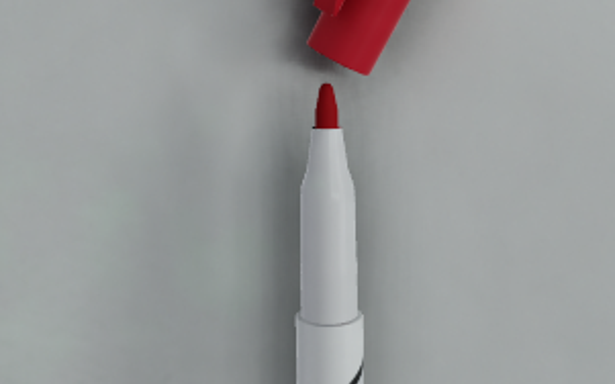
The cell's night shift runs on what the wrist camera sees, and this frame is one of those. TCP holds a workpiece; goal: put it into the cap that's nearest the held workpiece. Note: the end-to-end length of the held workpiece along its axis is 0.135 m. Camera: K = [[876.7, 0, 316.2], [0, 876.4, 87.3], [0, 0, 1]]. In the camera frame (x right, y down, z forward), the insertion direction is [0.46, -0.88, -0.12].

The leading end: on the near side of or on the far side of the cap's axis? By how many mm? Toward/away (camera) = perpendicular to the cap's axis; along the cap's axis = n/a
Can't tell exactly from this view: somewhere between 15.0 mm to the near side and 3.0 mm to the far side. I'd look again from closer, or from another side.
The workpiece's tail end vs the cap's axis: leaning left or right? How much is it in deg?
28 degrees right
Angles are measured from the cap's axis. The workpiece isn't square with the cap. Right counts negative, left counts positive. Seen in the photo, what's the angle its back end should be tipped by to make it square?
28°
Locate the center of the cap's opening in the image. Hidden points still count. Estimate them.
[337, 60]
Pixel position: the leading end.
[326, 82]
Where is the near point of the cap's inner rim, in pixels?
[336, 62]
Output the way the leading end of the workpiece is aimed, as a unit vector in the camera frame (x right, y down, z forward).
[-0.01, -0.99, -0.10]
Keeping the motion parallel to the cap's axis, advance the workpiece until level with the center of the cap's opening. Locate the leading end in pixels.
[336, 63]
